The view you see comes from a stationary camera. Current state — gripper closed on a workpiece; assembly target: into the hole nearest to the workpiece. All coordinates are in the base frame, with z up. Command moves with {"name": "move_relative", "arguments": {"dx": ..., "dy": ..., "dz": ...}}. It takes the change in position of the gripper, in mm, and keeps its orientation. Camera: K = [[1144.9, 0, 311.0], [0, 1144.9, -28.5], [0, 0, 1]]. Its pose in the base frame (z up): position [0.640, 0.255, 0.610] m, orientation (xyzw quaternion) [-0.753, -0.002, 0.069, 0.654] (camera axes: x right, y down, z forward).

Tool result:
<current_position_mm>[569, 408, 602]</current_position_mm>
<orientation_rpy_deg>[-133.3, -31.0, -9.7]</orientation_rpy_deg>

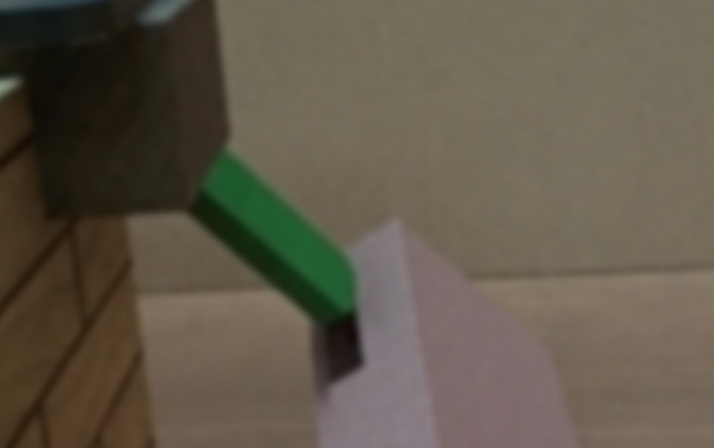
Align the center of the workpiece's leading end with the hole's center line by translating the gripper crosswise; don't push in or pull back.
{"name": "move_relative", "arguments": {"dx": -2, "dy": -4, "dz": -4}}
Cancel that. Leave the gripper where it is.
{"name": "move_relative", "arguments": {"dx": 0, "dy": 0, "dz": 0}}
